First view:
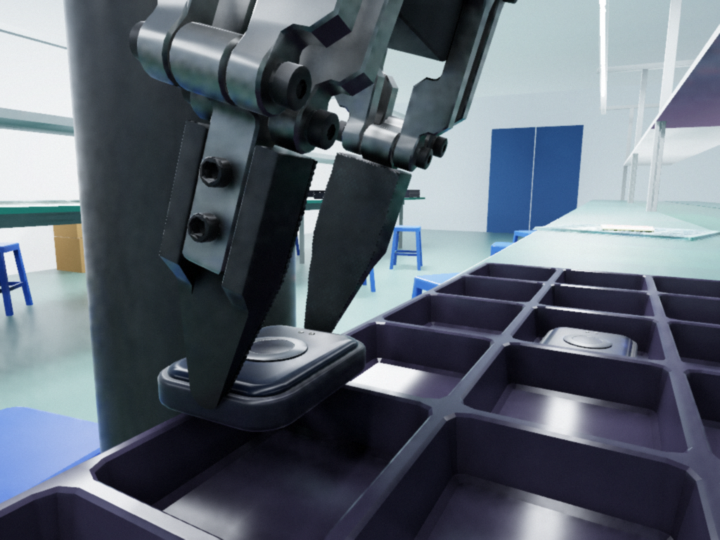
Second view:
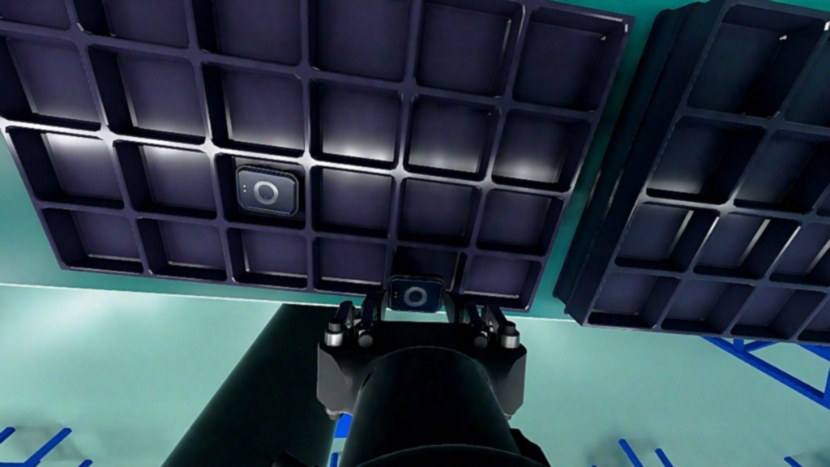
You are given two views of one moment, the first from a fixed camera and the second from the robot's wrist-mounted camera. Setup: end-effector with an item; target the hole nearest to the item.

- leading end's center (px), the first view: (271, 383)
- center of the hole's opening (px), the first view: (283, 434)
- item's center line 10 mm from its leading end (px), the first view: (270, 348)
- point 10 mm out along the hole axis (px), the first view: (282, 396)
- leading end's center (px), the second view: (415, 289)
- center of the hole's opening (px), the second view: (427, 276)
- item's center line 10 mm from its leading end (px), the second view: (415, 296)
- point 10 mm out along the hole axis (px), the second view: (427, 281)
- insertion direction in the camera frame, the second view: [-0.03, -0.37, 0.93]
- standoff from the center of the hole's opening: 7.3 mm
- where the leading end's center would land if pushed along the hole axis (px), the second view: (415, 285)
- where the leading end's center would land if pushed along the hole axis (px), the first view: (272, 408)
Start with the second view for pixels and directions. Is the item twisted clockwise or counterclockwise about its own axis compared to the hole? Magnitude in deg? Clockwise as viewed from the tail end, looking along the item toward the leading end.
2° counterclockwise
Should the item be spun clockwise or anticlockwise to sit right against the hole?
clockwise
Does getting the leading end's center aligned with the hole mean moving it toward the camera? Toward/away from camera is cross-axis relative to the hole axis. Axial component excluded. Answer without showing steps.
yes
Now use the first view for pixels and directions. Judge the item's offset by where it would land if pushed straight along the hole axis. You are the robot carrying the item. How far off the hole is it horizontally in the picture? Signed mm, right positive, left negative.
-2.7 mm
